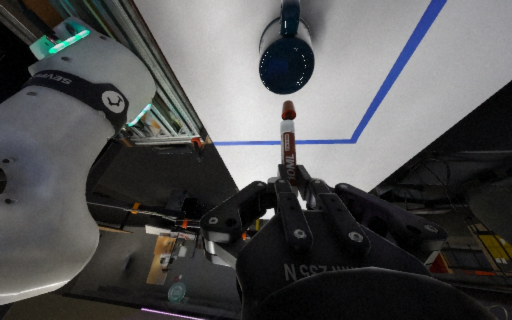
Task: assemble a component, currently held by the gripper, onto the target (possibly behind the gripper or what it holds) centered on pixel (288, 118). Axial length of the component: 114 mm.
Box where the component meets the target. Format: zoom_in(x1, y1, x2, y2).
zoom_in(240, 80, 340, 180)
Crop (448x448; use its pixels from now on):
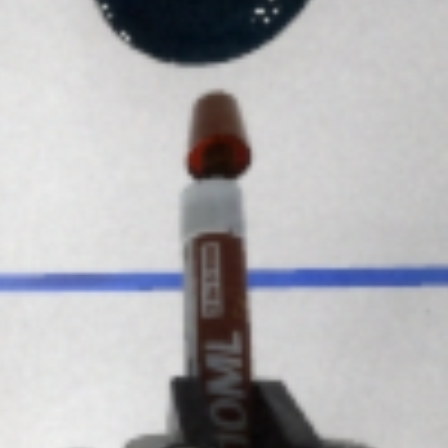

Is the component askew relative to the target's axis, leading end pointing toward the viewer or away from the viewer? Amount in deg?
14° toward

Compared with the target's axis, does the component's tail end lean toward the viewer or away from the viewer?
away

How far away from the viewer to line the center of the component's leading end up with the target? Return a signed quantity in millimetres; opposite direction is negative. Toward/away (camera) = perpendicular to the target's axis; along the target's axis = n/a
-2

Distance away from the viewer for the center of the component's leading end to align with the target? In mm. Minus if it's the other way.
-2

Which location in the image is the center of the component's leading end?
(211, 195)

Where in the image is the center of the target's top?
(219, 173)

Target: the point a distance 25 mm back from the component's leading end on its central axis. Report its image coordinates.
(214, 274)

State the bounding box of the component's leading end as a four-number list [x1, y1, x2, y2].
[179, 177, 243, 212]

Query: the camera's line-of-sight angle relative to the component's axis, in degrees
57

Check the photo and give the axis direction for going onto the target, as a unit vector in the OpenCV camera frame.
[0.07, -0.83, 0.55]

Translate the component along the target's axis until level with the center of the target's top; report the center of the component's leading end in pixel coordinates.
(210, 181)
